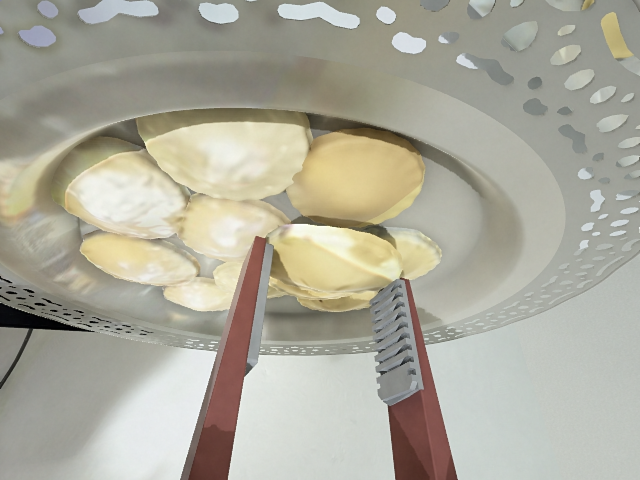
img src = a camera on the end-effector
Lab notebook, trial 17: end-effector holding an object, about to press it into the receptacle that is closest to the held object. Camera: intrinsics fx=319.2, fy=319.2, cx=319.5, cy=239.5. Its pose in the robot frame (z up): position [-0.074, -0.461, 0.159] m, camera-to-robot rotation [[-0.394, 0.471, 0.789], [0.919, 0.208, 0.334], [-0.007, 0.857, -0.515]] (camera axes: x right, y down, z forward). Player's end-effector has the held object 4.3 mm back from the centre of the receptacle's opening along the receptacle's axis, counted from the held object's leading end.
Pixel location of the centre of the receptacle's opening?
[284, 290]
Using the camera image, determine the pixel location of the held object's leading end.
[332, 261]
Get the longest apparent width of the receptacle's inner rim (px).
508 px
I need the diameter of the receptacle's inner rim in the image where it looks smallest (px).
229 px
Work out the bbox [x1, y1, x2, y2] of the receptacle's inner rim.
[14, 112, 521, 341]
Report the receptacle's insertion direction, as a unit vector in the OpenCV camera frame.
[0.01, -0.86, 0.51]
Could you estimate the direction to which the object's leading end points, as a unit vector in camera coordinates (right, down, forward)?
[0.08, -0.84, 0.53]
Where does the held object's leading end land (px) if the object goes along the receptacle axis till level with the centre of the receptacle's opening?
[332, 251]
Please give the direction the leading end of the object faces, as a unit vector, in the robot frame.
[-0.01, 0.08, -1.00]
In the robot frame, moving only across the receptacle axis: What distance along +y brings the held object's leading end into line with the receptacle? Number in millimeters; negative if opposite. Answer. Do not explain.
-5.1
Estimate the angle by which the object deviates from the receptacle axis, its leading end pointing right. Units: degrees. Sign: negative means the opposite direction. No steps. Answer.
4
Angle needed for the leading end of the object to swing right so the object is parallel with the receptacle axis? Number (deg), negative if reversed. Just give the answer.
-4
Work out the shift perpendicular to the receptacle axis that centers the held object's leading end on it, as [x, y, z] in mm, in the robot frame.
[46.9, -5.1, 0.0]
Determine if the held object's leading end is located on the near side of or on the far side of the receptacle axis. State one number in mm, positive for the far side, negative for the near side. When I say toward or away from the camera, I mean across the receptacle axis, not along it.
-42.3
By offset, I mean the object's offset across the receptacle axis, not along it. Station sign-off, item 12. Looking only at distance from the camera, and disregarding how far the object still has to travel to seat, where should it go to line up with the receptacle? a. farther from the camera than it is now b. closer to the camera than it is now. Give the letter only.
a
